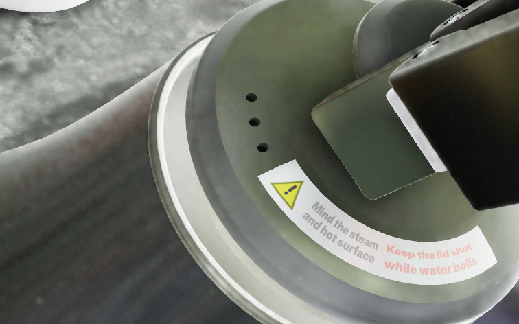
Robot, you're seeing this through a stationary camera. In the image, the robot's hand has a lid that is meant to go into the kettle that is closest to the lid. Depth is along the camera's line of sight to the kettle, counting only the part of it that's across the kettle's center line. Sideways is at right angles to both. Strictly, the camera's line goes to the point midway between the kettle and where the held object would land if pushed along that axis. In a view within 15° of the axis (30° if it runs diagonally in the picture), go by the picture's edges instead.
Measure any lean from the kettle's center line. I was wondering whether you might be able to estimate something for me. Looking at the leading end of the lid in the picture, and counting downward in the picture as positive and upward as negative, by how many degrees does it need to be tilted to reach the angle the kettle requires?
-4°
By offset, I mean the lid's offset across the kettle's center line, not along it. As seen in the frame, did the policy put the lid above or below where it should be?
Below
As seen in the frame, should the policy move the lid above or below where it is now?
Above
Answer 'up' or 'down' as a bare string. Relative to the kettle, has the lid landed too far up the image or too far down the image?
down
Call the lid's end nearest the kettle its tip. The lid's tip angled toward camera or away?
away
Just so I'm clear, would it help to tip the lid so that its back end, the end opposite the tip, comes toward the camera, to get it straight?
No
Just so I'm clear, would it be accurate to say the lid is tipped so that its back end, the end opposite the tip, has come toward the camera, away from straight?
Yes
